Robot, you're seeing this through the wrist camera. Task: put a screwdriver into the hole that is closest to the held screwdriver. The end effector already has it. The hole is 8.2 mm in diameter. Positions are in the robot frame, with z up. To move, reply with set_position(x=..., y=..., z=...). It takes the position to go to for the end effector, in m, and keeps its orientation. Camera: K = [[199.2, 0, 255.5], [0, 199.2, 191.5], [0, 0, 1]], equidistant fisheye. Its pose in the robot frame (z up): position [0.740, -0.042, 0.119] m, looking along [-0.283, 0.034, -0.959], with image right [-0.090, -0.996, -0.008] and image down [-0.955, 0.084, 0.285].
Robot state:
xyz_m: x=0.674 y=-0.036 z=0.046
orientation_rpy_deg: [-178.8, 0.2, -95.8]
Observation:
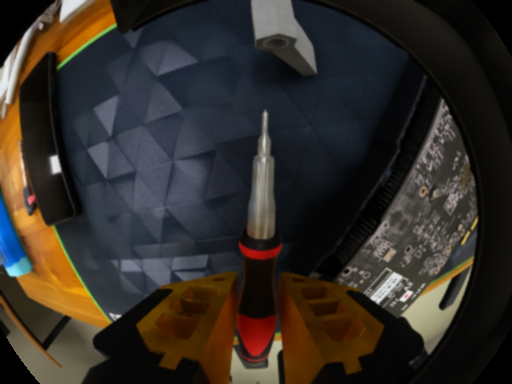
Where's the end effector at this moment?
x=0.674 y=-0.036 z=0.046
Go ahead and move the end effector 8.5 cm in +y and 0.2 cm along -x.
set_position(x=0.672, y=0.049, z=0.046)
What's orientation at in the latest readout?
[-178.8, 0.2, -95.8]
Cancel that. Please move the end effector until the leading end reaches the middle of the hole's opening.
set_position(x=0.700, y=-0.042, z=0.040)
